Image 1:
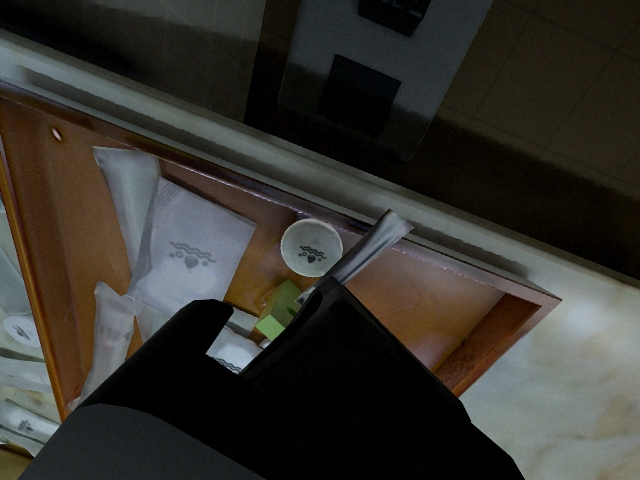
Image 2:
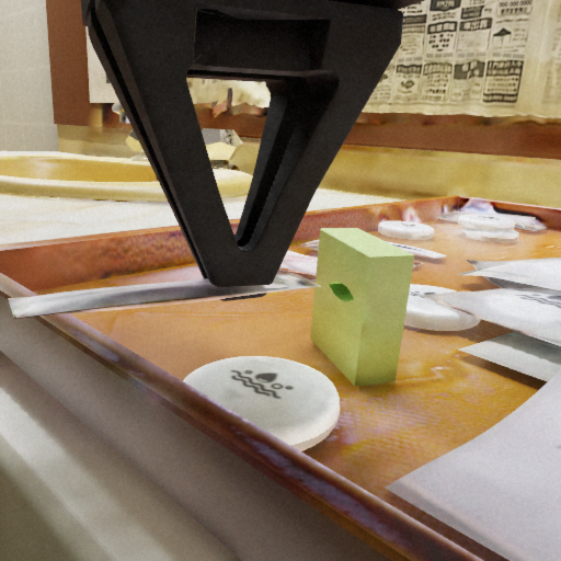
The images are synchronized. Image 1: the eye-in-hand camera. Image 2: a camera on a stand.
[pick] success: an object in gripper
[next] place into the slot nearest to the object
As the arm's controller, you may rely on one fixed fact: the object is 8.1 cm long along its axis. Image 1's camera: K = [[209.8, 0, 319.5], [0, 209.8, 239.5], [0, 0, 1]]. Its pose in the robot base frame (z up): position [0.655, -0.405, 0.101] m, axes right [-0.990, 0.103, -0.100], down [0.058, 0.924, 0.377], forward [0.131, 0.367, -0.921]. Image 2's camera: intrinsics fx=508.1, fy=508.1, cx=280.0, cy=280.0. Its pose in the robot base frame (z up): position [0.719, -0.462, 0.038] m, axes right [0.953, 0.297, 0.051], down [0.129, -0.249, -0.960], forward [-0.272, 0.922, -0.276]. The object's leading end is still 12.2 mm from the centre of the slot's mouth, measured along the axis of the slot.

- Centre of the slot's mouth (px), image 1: (294, 313)
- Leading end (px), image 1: (303, 308)
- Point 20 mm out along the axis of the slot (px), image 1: (315, 298)
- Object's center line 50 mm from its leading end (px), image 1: (359, 257)
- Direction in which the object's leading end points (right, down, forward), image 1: [-0.65, 0.68, 0.34]
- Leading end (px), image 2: (308, 279)
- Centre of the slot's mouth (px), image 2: (340, 291)
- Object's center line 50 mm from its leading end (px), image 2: (141, 295)
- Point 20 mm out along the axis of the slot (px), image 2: (281, 294)
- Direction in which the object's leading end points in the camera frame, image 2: [0.90, -0.09, 0.44]
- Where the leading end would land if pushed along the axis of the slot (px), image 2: (344, 277)
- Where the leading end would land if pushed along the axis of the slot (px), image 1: (290, 317)
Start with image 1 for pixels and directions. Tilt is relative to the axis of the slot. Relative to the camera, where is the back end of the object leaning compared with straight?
Toward the camera
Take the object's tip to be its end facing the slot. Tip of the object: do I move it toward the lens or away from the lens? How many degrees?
Toward the lens, 2°
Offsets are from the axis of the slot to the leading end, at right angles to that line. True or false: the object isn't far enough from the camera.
True
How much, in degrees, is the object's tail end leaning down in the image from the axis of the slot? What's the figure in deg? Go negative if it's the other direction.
-6
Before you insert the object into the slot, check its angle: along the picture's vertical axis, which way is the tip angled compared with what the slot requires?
Down
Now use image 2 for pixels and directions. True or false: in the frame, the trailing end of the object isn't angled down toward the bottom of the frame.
False
